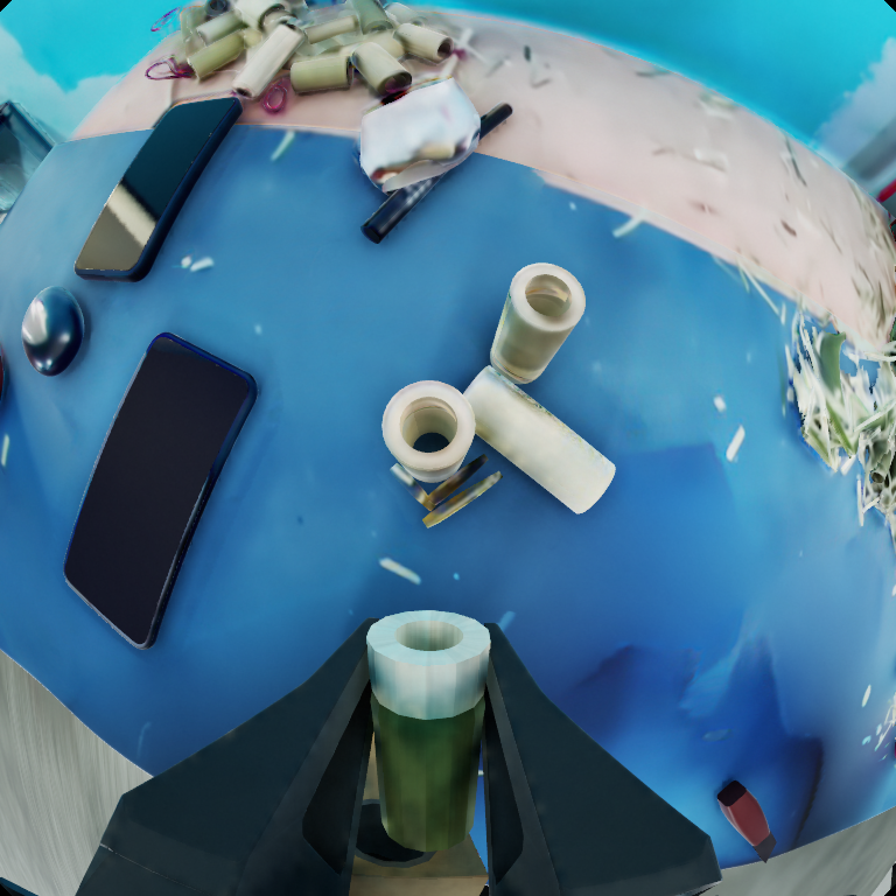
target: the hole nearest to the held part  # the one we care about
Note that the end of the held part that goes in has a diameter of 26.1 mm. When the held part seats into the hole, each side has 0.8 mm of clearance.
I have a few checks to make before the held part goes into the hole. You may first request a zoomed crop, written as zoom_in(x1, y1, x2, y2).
zoom_in(150, 446, 600, 896)
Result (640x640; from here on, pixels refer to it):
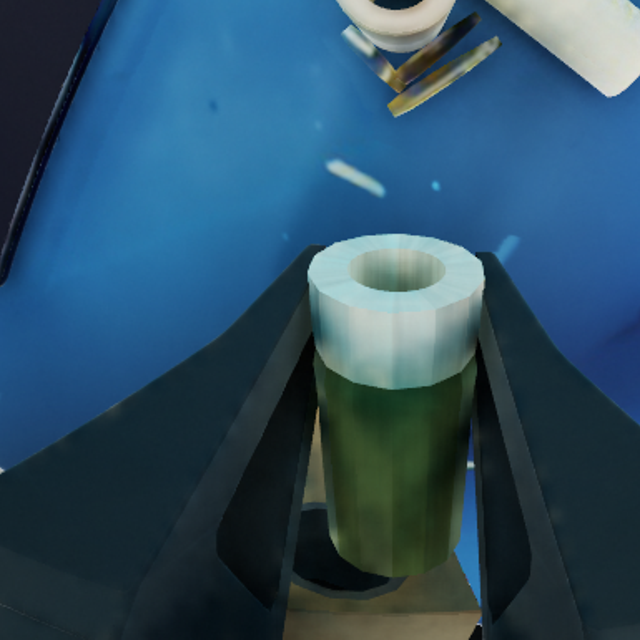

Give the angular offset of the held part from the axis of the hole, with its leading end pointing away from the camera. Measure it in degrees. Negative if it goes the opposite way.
12

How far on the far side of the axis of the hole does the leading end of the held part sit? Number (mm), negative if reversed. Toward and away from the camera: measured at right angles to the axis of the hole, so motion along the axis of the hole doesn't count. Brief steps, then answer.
Leading end at (395, 529), hole at (337, 547)
Gap along the axis ≈ 12.6 mm
Pushed straight in, it lands at (380, 567)
Its miss has a component of 6.9 px nearer to the camera
Scale that way ≈ 2.92 px/mm
Offset = 6.9 / 2.92 = 2.4 mm
Answer: -2.4

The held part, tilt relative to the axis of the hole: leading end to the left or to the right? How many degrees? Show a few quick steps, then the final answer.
Leading end at (395, 529)
50 mm back along its center line: (394, 342)
If it were straight, that would be at (464, 327)
The difference has a component of 62.0 px to the left
At about 5.97 px/mm, that's 62.0 / 5.97 = 10.4 mm
Its back end leans asin(10.4 / 50) = 12° that way, so its leading end points to the right
Answer: 12° right
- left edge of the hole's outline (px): (276, 526)
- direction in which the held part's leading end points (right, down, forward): [-0.02, 1.00, 0.04]
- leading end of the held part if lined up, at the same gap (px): (350, 509)
